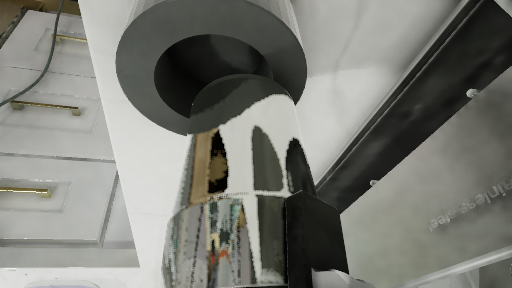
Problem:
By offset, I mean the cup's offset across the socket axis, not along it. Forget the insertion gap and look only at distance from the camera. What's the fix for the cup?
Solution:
Move it toward the camera.
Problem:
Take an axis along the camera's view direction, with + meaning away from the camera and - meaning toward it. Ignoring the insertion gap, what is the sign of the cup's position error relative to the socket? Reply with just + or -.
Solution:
+
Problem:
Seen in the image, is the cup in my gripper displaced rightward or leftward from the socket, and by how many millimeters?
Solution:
Rightward, 15.1 mm
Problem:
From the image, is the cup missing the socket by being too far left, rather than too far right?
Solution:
No
